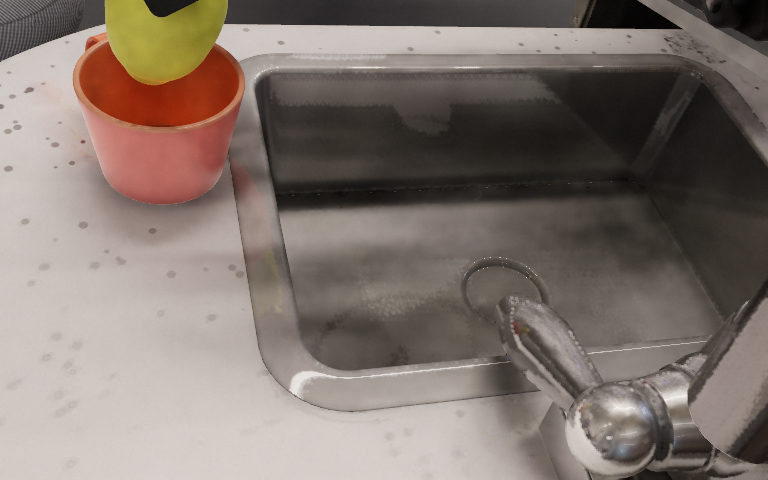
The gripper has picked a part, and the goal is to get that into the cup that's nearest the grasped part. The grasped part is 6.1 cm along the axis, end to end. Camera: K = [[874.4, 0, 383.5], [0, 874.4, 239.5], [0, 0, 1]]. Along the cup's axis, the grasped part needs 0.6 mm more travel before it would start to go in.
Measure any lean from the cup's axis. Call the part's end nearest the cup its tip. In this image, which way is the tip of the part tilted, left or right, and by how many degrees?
Left, 12.0 degrees
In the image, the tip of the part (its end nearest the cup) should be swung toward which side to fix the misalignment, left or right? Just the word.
right
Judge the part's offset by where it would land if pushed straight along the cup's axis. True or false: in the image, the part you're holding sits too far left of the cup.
True
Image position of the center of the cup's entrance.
[160, 76]
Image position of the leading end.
[147, 75]
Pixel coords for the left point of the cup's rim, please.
[78, 75]
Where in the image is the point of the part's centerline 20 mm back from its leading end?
[158, 28]
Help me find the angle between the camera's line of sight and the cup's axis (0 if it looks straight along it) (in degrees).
53.1 degrees
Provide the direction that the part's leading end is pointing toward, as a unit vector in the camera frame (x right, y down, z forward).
[-0.36, 0.65, 0.67]
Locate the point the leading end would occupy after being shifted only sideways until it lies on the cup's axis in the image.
[160, 74]
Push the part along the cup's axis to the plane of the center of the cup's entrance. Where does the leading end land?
[147, 77]
